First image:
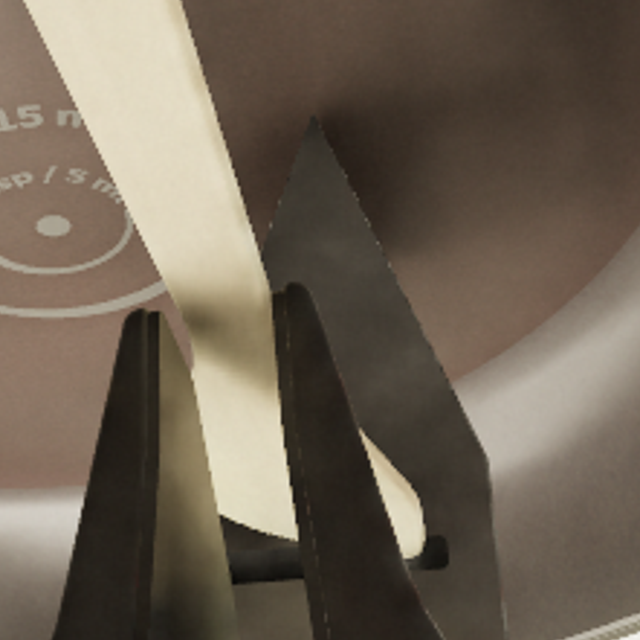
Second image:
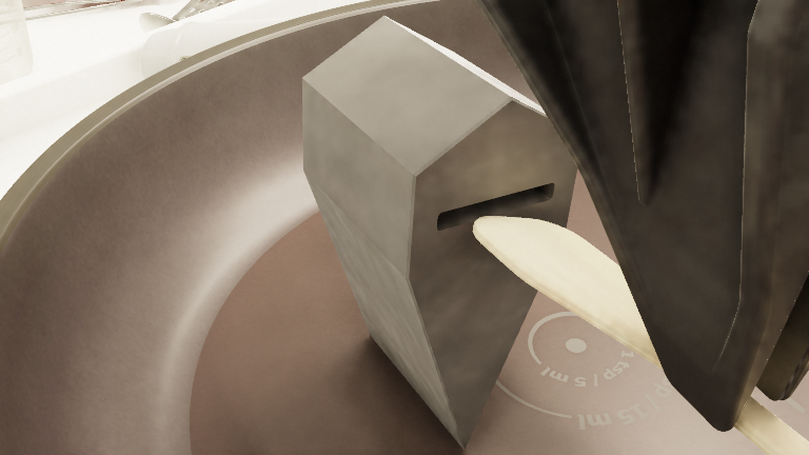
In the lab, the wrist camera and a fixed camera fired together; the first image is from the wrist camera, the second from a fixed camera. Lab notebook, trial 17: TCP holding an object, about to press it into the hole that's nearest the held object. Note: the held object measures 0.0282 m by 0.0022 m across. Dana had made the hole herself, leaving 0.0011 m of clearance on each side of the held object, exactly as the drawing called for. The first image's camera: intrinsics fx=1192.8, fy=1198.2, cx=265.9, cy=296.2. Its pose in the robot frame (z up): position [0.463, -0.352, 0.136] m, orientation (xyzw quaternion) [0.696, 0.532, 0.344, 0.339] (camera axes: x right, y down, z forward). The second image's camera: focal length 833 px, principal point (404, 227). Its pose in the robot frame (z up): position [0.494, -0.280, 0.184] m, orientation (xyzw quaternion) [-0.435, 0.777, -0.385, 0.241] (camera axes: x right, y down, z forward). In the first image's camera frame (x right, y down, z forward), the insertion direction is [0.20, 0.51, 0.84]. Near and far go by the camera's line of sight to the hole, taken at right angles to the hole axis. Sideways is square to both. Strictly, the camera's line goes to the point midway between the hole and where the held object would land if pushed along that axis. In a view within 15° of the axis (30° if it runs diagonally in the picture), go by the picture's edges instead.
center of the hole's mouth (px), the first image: (330, 560)
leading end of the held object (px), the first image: (319, 537)
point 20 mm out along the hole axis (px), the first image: (303, 504)
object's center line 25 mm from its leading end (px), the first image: (290, 466)
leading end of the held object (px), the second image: (509, 220)
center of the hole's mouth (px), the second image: (497, 206)
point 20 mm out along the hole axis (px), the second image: (557, 254)
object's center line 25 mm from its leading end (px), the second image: (585, 282)
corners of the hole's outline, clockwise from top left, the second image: (438, 213), (555, 181), (552, 199), (436, 231)
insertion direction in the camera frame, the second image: [-0.50, -0.49, 0.71]
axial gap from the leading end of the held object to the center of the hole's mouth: 3.6 mm
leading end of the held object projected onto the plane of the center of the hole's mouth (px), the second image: (499, 212)
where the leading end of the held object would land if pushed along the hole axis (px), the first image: (323, 547)

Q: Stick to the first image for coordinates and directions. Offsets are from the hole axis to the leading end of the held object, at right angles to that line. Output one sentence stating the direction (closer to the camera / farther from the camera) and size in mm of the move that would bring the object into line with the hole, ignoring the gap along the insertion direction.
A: Move it 2.0 mm closer to the camera.

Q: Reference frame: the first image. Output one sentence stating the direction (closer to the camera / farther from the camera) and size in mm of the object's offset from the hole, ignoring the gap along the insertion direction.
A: The object is 2.0 mm farther from the camera.

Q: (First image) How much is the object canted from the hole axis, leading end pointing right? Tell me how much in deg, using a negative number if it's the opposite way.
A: -1

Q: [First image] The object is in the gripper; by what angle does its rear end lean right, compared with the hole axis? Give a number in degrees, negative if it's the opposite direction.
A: 1

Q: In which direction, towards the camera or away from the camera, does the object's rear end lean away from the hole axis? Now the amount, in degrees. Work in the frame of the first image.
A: 2 degrees towards

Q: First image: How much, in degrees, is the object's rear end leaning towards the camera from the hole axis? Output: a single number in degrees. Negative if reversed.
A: 2

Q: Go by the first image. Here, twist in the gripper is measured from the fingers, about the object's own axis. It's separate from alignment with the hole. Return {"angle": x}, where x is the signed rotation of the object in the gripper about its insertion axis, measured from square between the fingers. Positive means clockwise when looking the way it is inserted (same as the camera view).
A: {"angle": 22}

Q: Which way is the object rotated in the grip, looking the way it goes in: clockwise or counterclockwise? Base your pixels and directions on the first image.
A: clockwise

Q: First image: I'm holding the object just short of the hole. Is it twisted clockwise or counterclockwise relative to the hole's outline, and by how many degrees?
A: Clockwise, 17 degrees.

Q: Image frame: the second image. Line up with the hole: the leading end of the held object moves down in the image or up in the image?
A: up

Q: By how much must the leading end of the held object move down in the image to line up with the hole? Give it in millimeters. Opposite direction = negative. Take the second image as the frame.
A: -0.8
